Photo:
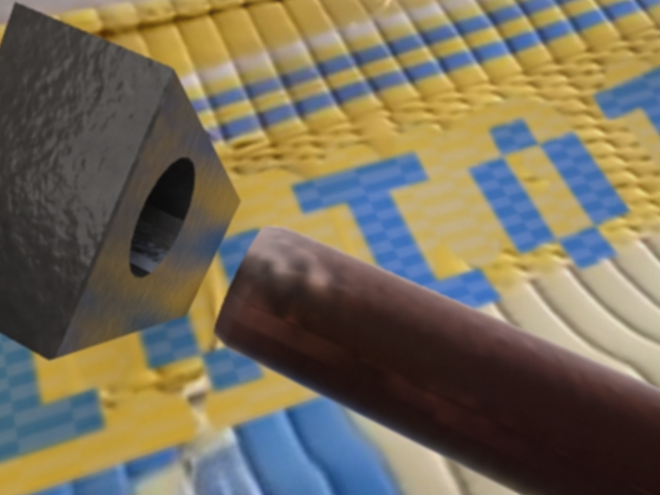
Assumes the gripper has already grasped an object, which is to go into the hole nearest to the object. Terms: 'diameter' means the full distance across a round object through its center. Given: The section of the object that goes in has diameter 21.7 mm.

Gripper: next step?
Move the object 3.9 mm up in the image and 11.5 mm farther from the camera. Then push it straight in.
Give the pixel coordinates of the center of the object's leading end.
(240, 281)
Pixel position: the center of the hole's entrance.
(164, 220)
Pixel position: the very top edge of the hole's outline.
(191, 160)
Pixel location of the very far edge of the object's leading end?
(247, 283)
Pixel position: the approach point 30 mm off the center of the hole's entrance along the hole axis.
(300, 286)
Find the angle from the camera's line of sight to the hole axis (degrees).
70.7°
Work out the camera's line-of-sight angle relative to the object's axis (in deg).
83.1°
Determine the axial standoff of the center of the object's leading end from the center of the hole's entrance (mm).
20.5 mm
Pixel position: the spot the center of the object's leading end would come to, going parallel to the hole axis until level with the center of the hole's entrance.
(136, 230)
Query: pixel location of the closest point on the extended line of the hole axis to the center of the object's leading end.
(255, 264)
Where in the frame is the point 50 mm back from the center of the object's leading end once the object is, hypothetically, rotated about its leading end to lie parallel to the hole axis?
(538, 428)
